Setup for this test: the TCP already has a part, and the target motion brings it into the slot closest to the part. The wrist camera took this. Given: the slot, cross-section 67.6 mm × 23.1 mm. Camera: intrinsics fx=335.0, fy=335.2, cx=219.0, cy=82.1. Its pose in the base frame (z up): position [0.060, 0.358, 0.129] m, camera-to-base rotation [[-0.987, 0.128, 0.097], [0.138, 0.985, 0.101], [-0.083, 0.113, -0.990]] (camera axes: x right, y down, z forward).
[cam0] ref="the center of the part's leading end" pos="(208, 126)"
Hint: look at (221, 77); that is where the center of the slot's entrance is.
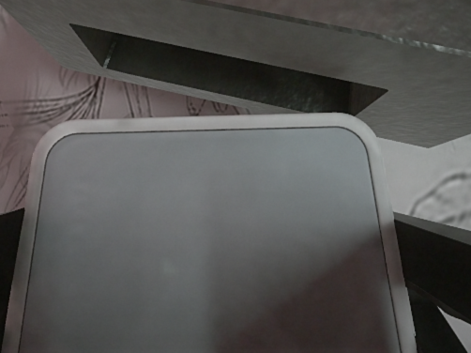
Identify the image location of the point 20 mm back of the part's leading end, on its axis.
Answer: (209, 221)
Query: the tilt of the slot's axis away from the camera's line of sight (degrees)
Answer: 67
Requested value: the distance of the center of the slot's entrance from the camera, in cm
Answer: 7.9 cm
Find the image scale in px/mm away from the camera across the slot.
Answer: 1.6
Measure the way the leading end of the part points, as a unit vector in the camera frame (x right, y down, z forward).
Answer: [-0.02, -0.94, 0.34]
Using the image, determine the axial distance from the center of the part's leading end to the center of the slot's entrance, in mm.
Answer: 12.0
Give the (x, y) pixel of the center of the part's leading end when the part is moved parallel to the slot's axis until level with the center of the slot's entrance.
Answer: (220, 79)
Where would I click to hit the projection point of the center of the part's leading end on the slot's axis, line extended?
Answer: (209, 125)
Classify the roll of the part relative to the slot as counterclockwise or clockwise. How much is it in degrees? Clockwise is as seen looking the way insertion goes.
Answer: 1° counterclockwise
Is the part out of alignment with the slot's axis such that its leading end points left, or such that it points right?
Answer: Left
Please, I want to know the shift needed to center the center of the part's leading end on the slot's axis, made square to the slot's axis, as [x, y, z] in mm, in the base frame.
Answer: [-0.6, -0.6, 1.3]
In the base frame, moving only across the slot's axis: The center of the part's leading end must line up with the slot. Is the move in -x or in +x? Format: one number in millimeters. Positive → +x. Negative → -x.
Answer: -0.6
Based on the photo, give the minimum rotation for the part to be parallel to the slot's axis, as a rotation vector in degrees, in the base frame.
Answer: [5, 6, -13]
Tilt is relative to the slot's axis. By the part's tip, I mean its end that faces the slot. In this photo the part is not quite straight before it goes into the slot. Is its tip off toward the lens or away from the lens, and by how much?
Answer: Toward the lens, 2°
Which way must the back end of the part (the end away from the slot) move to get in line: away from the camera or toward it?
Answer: Toward it
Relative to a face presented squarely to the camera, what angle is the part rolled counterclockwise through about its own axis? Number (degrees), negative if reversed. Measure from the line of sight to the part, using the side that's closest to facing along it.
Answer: 2
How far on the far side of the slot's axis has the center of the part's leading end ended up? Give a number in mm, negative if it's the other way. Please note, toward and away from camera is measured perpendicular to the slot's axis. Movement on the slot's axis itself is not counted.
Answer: 1.6
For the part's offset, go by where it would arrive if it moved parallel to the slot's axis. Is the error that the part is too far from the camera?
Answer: Yes
